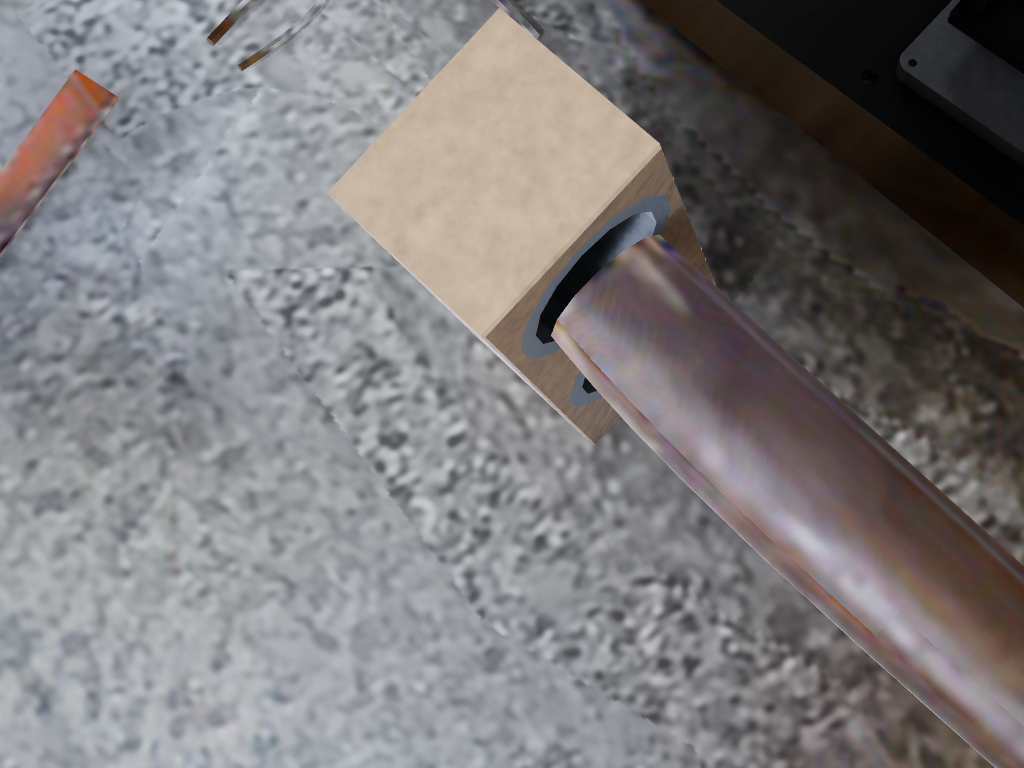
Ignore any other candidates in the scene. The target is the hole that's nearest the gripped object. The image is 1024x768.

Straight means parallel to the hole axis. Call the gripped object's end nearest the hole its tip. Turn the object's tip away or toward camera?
away
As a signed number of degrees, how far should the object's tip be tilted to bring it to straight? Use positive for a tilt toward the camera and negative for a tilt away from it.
-2.5°
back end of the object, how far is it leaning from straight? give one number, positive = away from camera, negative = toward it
+2.5°
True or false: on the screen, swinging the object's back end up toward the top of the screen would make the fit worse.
False
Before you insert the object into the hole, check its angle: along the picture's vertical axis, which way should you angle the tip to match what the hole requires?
Down
